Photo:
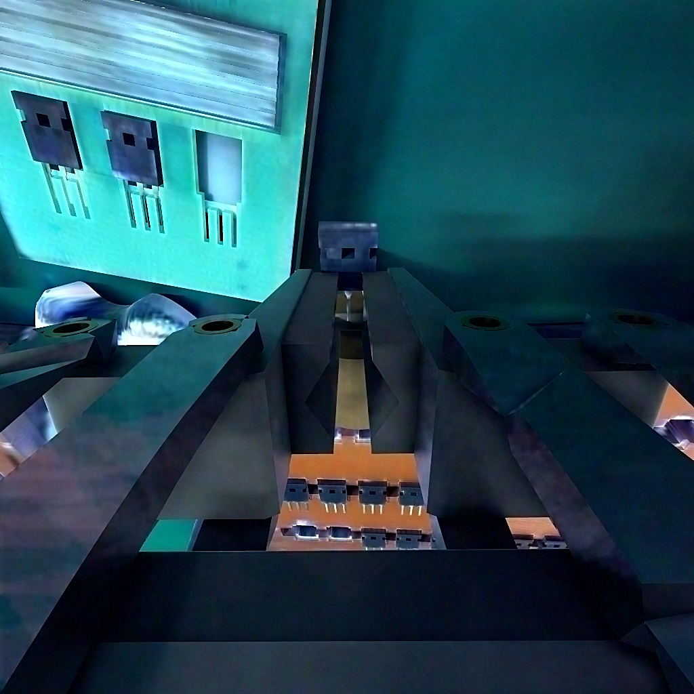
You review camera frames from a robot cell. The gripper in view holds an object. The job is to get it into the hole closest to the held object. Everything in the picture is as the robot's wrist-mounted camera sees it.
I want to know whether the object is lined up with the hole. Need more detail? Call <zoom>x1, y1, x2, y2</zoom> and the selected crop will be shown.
<zoom>220, 160, 410, 350</zoom>
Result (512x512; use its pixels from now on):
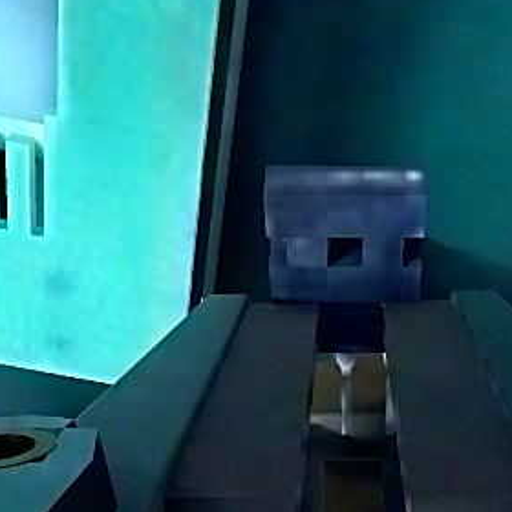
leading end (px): (346, 433)
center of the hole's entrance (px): (369, 436)
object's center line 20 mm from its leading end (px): (345, 311)
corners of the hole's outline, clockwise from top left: (297, 415), (446, 416), (447, 457), (290, 456)
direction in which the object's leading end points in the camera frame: [0.01, 0.62, 0.78]
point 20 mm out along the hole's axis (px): (366, 297)
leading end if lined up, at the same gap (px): (369, 419)
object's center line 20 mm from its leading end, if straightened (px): (340, 289)
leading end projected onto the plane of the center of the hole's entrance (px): (347, 450)
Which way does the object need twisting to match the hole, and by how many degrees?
Clockwise, 2°
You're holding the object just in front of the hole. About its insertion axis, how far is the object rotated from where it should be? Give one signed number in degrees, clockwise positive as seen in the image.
-2°
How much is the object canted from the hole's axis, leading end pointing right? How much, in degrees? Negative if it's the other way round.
-1
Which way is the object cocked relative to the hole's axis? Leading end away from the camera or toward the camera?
away
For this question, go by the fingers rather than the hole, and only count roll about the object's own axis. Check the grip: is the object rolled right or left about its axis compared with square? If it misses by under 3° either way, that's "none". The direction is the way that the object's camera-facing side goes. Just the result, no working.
none
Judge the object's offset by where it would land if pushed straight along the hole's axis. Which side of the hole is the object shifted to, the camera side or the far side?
The camera side, 3 mm.
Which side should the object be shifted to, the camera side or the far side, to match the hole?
The far side, 3 mm.
